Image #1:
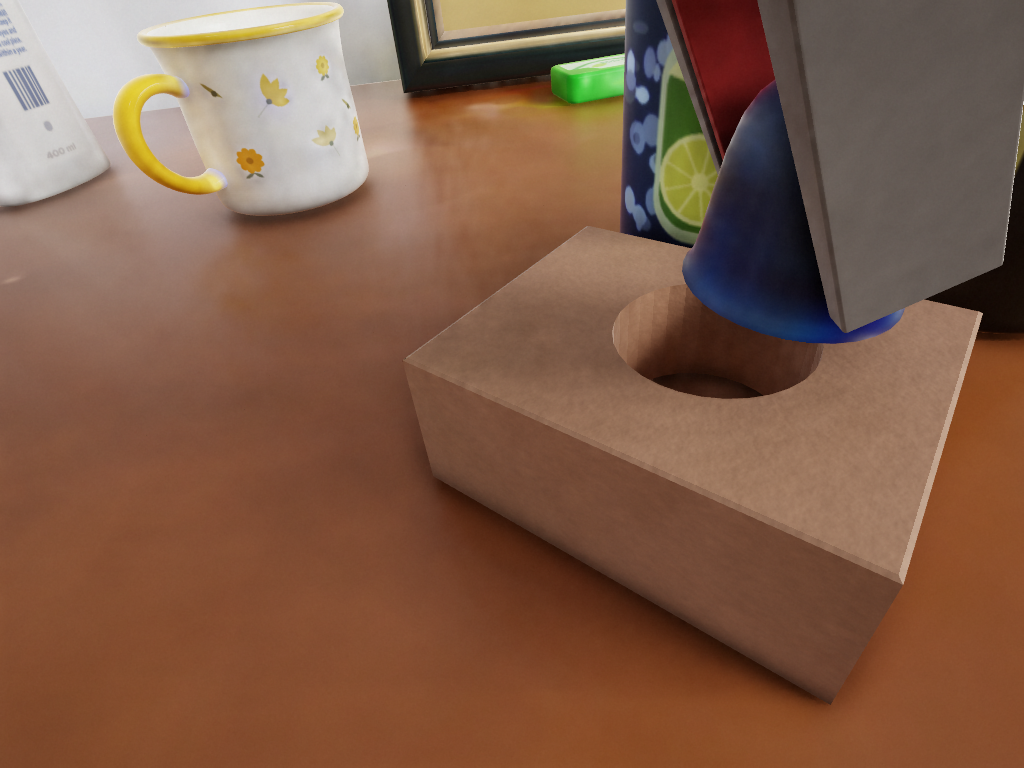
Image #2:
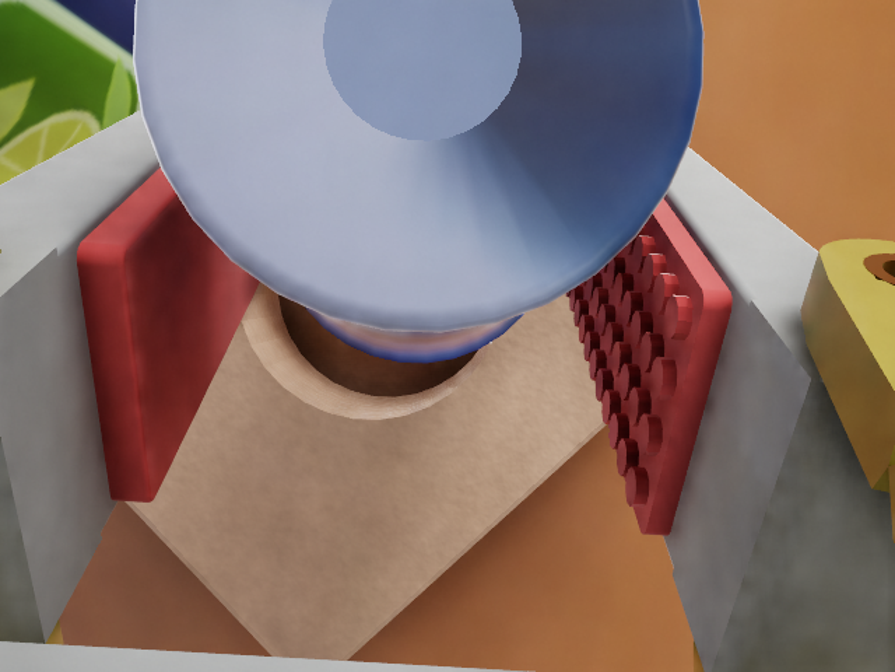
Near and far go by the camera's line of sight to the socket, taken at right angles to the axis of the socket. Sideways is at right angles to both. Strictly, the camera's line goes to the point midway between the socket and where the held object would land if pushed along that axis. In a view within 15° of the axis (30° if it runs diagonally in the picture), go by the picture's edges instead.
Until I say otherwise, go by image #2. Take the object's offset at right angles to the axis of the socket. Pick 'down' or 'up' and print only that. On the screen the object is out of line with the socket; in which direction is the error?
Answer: up
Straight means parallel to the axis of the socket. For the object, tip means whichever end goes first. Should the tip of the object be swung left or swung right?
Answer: It should be swung right.
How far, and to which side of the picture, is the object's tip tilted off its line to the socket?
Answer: 4° to the left
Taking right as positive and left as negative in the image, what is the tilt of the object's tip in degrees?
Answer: -4°
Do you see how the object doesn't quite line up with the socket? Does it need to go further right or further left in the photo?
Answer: It needs to go further left.
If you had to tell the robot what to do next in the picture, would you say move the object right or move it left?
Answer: I'd say move it left.
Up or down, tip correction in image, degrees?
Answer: Up 4°
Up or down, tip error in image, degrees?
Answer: Down 4°
